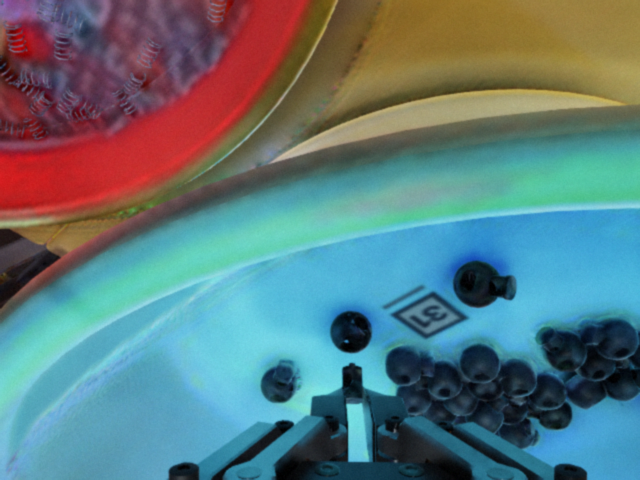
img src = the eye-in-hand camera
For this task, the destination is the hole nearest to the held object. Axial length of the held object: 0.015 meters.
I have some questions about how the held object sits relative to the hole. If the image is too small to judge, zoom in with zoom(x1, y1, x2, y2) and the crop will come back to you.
zoom(310, 310, 420, 420)
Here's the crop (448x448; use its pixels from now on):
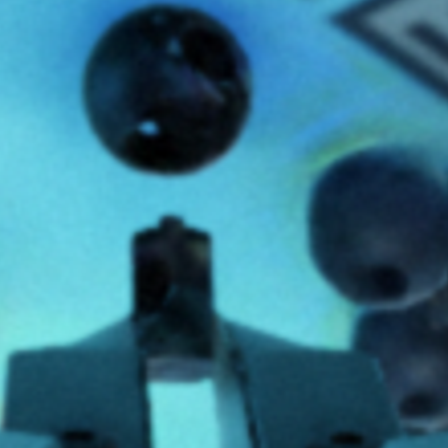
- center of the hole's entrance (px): (168, 145)
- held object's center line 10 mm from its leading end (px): (173, 316)
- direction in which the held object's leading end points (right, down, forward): [0.00, -0.84, 0.54]
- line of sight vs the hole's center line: 56°
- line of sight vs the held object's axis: 70°
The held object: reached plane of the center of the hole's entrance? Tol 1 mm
no
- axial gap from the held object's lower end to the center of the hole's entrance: 7.7 mm
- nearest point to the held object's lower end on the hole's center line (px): (169, 210)
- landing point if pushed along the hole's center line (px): (169, 154)
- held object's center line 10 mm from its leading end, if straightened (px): (172, 307)
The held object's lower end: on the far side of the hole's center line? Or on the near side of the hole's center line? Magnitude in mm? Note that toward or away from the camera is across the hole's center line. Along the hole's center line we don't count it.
1.6 mm to the far side
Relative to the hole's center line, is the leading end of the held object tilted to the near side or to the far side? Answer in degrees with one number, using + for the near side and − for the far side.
+12
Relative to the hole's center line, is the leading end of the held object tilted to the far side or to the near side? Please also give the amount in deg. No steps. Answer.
12° to the near side
